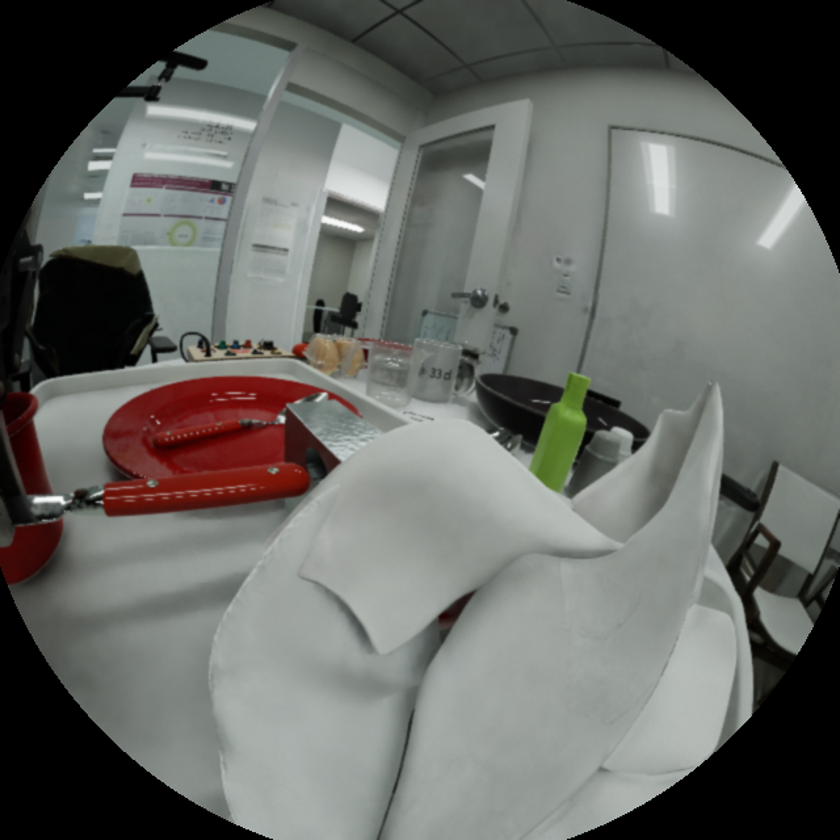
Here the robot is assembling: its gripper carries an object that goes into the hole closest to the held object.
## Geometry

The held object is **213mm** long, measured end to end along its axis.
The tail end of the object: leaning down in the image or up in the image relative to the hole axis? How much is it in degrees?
4° up

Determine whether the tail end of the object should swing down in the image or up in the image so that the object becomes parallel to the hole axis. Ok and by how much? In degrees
4° down

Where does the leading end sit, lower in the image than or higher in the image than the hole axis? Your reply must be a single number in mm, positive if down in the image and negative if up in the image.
3.5

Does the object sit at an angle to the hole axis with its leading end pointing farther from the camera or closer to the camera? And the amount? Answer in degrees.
2° farther

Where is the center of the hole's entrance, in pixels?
(316, 467)

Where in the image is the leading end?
(308, 477)

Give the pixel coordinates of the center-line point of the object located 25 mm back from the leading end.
(254, 484)

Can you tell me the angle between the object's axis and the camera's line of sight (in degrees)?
66

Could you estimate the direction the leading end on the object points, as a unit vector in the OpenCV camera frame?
[0.70, -0.03, 0.71]

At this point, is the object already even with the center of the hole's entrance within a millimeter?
No

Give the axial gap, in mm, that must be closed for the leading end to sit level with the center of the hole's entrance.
5.3 mm

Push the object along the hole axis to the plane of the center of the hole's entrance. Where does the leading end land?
(319, 474)

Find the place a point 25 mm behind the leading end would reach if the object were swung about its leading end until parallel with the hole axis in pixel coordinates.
(254, 488)

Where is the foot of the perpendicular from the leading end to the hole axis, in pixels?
(305, 469)
